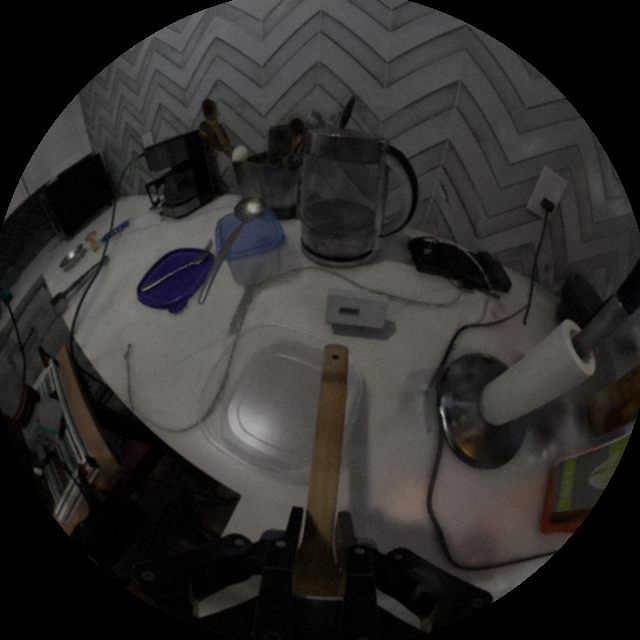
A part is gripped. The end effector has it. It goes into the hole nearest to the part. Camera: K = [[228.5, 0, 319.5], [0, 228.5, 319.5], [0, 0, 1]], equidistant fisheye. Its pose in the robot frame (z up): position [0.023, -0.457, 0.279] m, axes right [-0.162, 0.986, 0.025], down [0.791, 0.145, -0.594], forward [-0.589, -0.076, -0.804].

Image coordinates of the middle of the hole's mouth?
(349, 311)
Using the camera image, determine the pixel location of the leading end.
(336, 346)
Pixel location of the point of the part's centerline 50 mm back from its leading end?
(333, 385)
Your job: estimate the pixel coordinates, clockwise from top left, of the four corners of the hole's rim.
(339, 307), (360, 309), (358, 316), (338, 314)
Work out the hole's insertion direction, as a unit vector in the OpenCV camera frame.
[0.10, -0.46, 0.88]
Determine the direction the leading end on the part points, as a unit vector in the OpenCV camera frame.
[0.11, -0.64, 0.76]
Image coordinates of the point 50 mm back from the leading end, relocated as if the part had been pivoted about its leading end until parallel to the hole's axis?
(333, 378)
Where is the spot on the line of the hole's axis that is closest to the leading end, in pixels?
(349, 342)
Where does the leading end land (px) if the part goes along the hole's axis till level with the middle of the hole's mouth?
(338, 315)
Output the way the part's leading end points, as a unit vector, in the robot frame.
[-0.97, -0.05, -0.23]
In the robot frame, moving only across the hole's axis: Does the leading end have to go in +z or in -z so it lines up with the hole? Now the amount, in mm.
+z, 5.9 mm
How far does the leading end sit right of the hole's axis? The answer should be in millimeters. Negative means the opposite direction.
-13.8
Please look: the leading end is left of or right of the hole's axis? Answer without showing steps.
left
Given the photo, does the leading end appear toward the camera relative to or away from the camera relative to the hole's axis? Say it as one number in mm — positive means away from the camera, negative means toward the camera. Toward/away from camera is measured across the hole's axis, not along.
+5.2
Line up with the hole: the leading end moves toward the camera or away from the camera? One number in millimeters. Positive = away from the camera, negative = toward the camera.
-5.2
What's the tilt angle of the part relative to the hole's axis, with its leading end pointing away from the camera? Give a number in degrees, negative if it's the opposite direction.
-12
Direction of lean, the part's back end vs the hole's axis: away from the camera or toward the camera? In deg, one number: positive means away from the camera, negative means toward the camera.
+12
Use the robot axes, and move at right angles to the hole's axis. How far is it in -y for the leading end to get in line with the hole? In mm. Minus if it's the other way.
-13.1
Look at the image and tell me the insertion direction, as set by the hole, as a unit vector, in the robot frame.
[-0.90, -0.03, -0.43]
